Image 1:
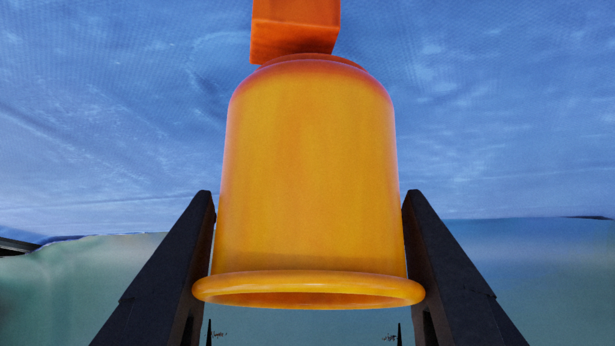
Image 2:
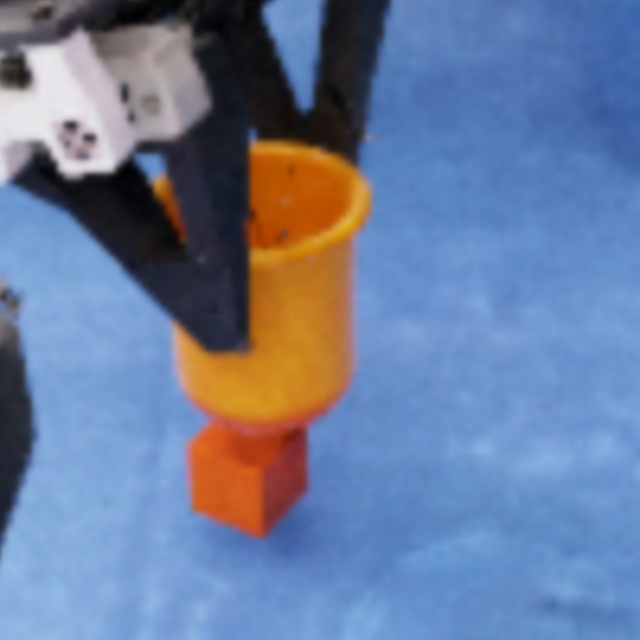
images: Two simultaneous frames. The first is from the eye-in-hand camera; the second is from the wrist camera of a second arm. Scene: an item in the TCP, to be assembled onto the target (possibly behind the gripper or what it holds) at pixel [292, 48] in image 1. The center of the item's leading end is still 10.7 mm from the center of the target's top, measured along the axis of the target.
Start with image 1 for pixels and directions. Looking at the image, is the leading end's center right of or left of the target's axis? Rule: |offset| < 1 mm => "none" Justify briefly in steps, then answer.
Leading end at [311, 87], target at [292, 48]
Gap along the axis ≈ 10.7 mm
Pushed straight on, it lands at [312, 56]
Its miss has a component of 20.4 px right
Scale that way ≈ 3.24 px/mm
Offset = 20.4 / 3.24 = 6.3 mm
=> right
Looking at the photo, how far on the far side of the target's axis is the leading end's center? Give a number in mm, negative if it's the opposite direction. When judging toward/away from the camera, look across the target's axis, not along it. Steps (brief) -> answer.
Image 1: leading end at [311, 87], target at [292, 48]
Image 2: leading end at [269, 393], target at [246, 433]
Let g be the gap along the axis, d the offset away from image 1's camera, and s the offset to the right in image 1
s ≈ 6.3 mm
In image 1 it looks 11.2 mm out along the axis: 0.85 g + 0.53 d - 0.01 s = 11.2
In image 2 it looks 6.7 mm across the axis (right is positive): 0.88 d + 0.47 s = 6.7
Solving: g = 10.6 mm, d = 4.2 mm
=> +4.2
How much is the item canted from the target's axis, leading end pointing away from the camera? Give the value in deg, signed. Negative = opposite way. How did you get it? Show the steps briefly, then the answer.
If it were straight, the item would be seen about 62° from end-on
It's seen about 61° from end-on
Its back end leans 62 - 61 = 1° towards the camera, so its leading end points away from the camera
=> +1
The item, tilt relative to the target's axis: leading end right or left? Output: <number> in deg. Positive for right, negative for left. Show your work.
Leading end at [311, 87]
50 mm back along its center line: [309, 249]
If it were straight, that would be at [307, 250]
The difference has a component of 1.5 px right
At about 3.65 px/mm, that's 1.5 / 3.65 = 0.4 mm
Its back end leans asin(0.4 / 50) = 0° that way
=> 0
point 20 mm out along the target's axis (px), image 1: [289, 108]
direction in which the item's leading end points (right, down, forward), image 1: [0.02, -0.94, 0.33]
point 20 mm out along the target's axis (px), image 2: [244, 376]
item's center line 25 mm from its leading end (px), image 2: [263, 319]
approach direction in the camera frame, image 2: [-0.01, 0.76, 0.66]
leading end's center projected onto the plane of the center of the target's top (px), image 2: [270, 423]
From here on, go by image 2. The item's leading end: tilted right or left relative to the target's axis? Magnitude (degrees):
1° right
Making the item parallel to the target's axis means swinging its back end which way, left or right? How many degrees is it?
1° right
